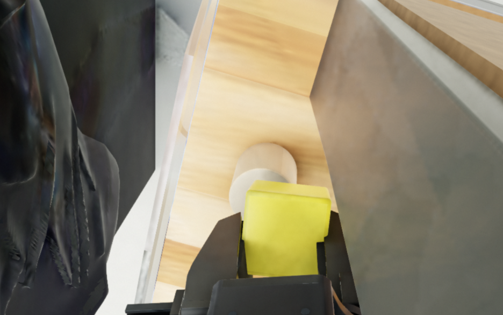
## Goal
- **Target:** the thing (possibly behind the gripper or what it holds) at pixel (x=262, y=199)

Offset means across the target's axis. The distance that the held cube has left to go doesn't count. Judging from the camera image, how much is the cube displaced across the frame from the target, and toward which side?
11 mm toward the right

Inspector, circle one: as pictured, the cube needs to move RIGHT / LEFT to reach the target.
Left

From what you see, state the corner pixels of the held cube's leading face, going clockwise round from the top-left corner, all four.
(254, 178), (328, 186), (319, 260), (247, 251)

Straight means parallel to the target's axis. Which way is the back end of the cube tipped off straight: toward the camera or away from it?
The back end is tipped toward the camera.

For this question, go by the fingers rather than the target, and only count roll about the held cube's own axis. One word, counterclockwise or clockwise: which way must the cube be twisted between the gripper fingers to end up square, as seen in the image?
counterclockwise

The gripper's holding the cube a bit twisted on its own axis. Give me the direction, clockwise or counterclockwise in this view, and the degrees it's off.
Clockwise, 10.3°

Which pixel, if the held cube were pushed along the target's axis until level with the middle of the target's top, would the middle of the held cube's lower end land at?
(288, 201)

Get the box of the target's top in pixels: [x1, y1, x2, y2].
[228, 168, 296, 228]

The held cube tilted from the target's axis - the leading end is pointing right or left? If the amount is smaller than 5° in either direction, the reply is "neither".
neither

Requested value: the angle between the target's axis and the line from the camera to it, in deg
28.2°

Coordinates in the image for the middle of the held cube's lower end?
(287, 220)

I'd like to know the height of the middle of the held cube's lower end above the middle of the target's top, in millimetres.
16 mm

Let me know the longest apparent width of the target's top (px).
68 px

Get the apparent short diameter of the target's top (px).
60 px
